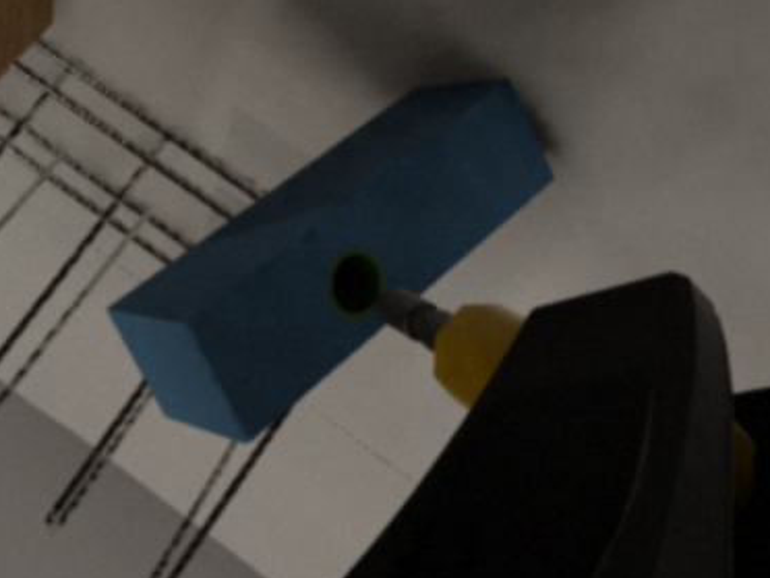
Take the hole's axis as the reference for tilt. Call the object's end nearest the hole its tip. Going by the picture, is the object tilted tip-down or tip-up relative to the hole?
tip-up

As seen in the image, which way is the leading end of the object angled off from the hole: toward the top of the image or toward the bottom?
top

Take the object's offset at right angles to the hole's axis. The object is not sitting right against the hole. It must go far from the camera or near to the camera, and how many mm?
Far from the camera, by 6.2 mm.

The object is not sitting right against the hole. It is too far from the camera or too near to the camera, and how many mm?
Too near to the camera, by 6.2 mm.

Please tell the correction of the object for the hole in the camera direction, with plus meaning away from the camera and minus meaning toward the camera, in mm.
+6.2 mm

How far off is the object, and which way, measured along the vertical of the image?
2.0 mm toward the bottom

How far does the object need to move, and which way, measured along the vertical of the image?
2.0 mm toward the top

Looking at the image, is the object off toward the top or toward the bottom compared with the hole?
It's off toward the bottom of the image.

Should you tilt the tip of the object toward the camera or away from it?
toward

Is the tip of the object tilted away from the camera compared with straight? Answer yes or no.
yes
